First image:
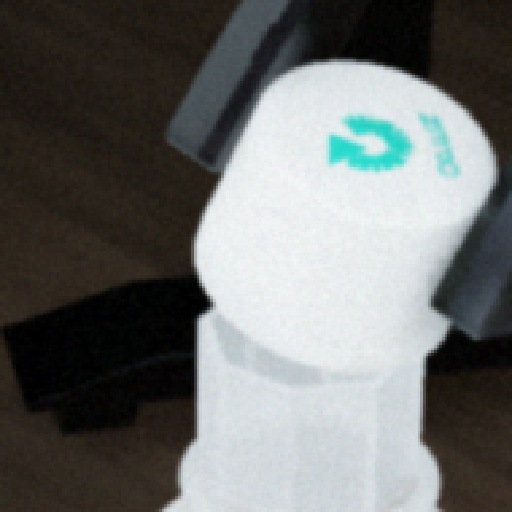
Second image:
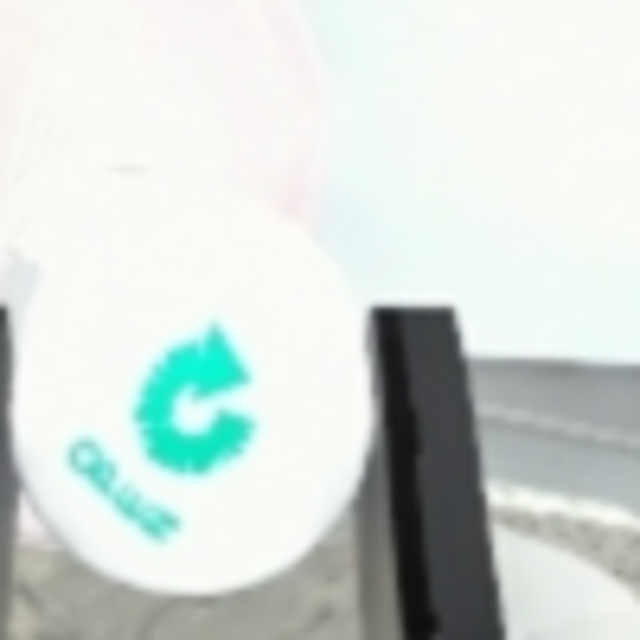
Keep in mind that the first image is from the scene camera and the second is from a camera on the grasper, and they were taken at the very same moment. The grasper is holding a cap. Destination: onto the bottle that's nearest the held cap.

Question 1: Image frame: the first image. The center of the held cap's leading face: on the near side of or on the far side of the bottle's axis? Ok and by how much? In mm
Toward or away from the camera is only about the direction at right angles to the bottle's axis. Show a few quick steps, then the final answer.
The first image: leading end at (324,280), bottle at (311,332)
The second image: leading end at (193,364), bottle at (175,324)
Let g be the gap along the axis, d the offset away from the first image's camera, and s the offset to the right in the first image
s ≈ 1.4 mm
In the first image it looks 6.5 mm out along the axis: 0.84 g + 0.54 d = 6.5
In the second image it looks 3.6 mm out along the axis: 0.35 g + 0.86 d - 0.37 s = 3.6
Solving: g = 6.3 mm, d = 2.2 mm
Final answer: far side, 2.2 mm
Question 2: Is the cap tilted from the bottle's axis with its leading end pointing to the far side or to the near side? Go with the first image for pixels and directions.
far side
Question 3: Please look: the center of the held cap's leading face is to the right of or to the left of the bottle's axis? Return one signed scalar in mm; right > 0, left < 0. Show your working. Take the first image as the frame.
Leading end at (324,280), bottle at (311,332)
Gap along the axis ≈ 6.3 mm
Pushed straight on, it lands at (322,323)
Its miss has a component of 11.2 px right
Scale that way ≈ 8.16 px/mm
Offset = 11.2 / 8.16 = 1.4 mm
Final answer: 1.4
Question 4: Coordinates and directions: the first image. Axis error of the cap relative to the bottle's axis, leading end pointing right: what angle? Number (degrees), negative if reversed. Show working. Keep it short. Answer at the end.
Leading end at (324,280)
20 mm back along its center line: (368,159)
If it were straight, that would be at (328,138)
The difference has a component of 40.5 px right
At about 8.38 px/mm, that's 40.5 / 8.38 = 4.8 mm
Its tail end leans asin(4.8 / 20) = 14° that way, so its leading end points left
Final answer: -14
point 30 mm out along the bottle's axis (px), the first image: (318,120)
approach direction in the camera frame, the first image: [-0.08, 0.81, 0.59]
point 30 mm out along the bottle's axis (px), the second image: (280,399)
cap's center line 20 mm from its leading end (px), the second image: (195,418)
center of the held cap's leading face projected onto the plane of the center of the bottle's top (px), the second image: (174,350)
